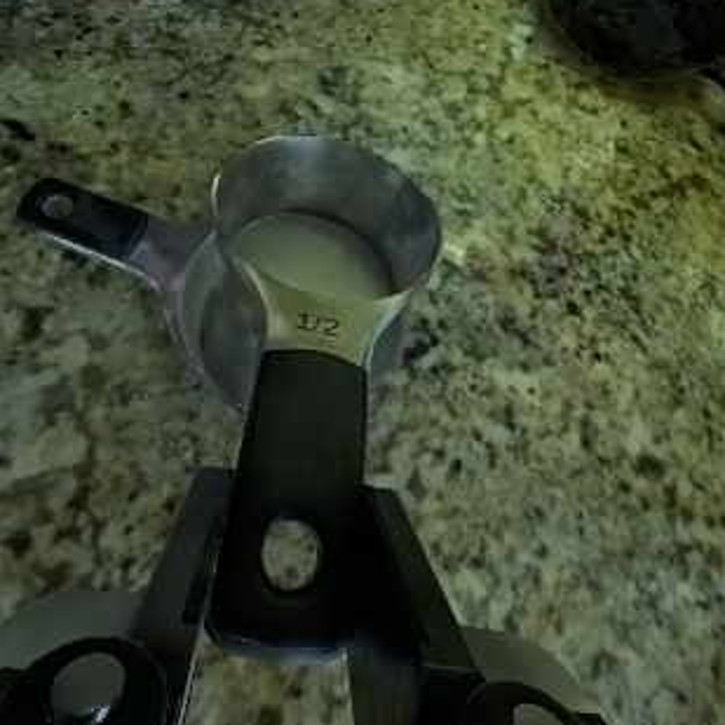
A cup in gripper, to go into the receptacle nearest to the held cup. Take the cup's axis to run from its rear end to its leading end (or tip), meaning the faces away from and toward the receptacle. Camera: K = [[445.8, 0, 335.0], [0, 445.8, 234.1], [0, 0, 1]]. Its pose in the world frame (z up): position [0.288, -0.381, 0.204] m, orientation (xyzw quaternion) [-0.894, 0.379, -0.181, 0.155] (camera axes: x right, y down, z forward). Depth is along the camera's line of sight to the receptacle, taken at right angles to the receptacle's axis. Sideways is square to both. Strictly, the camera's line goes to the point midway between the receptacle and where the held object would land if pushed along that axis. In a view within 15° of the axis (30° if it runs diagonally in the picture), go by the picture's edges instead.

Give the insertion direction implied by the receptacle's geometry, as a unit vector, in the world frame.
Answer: [0.00, 0.00, -1.00]
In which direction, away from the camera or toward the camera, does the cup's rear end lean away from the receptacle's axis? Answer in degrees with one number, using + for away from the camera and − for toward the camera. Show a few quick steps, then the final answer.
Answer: If it were straight, the cup would be seen about 22° from end-on
It's seen about 40° from end-on
Its rear end leans 40 - 22 = 18° away from the camera, so its leading end points toward the camera
=> +18
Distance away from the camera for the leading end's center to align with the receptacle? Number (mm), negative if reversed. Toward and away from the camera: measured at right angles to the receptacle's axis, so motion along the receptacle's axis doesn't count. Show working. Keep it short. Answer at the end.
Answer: Leading end at (309, 274), receptacle at (298, 300)
Gap along the axis ≈ 12.2 mm
Pushed straight in, it lands at (304, 285)
Its miss has a component of 16.2 px away from the camera
Scale that way ≈ 2.53 px/mm
Offset = 16.2 / 2.53 = 6.4 mm
=> -6.4
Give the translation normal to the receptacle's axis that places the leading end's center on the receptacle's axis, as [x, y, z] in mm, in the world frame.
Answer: [-5.9, -2.4, 0.0]
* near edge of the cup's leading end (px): (273, 347)
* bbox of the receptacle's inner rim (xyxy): [181, 202, 405, 420]
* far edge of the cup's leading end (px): (336, 220)
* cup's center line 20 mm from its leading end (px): (322, 237)
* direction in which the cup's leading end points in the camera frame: [-0.25, 0.67, 0.70]
